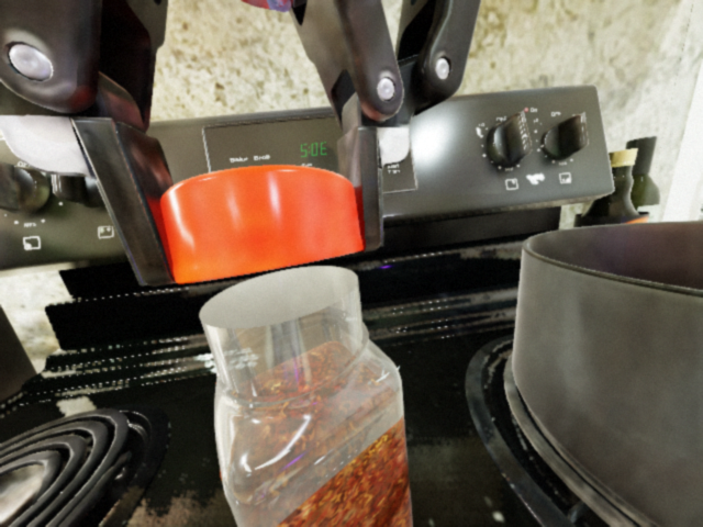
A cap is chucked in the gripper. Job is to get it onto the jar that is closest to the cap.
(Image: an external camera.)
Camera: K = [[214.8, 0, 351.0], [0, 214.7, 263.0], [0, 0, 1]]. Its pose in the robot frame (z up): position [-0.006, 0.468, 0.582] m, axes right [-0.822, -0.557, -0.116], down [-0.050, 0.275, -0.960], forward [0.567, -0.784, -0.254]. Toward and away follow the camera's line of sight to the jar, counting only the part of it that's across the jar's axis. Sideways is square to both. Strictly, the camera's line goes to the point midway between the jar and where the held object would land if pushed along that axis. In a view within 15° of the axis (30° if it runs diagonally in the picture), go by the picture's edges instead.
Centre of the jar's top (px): (285, 286)
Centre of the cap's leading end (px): (281, 264)
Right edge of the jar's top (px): (354, 271)
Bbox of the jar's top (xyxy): [198, 265, 357, 326]
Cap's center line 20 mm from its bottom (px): (270, 205)
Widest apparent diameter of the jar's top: 163 px
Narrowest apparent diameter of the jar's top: 50 px
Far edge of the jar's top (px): (282, 270)
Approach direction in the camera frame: [0.12, 0.96, 0.25]
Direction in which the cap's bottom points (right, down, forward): [0.16, 0.98, 0.08]
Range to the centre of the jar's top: 7.8 cm
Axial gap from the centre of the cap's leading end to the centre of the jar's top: 0.008 m
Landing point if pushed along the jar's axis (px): (286, 286)
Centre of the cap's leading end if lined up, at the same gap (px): (281, 265)
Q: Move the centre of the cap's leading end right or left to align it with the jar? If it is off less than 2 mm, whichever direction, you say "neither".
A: neither
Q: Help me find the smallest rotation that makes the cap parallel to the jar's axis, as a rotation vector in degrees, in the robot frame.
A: [-7, -8, 0]
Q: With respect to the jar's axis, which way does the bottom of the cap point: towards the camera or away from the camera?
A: Towards
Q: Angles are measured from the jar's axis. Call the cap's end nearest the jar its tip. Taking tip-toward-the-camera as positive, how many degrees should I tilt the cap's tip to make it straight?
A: -10.6 degrees
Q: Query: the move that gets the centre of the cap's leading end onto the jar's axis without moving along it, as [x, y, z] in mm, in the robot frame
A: [0.0, 0.3, 0.0]
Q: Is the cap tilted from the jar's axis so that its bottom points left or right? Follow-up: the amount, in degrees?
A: Left, 1.1°
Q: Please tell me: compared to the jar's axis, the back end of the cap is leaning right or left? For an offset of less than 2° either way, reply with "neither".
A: neither
